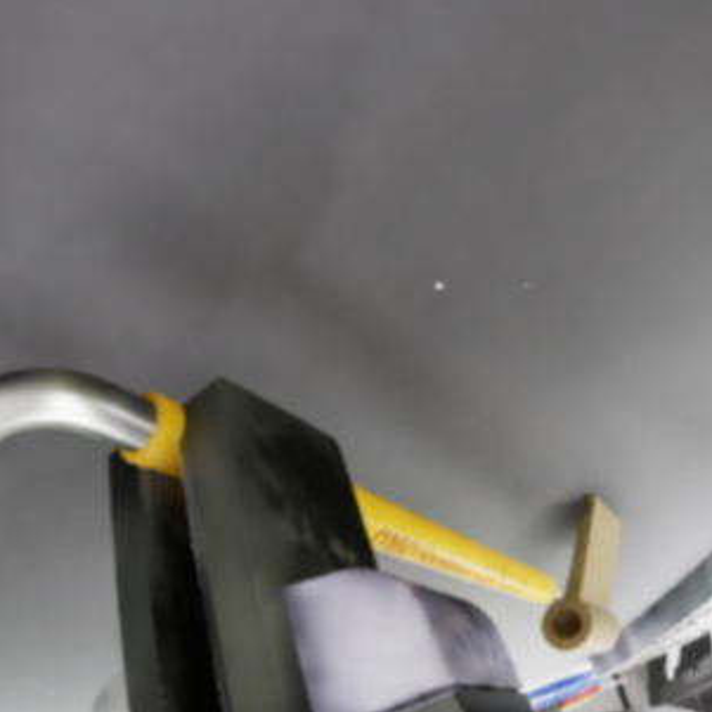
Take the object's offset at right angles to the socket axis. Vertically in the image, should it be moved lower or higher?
Lower
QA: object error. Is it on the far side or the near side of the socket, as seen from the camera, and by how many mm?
Far side, 3.2 mm
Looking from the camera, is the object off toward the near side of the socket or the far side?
Far side
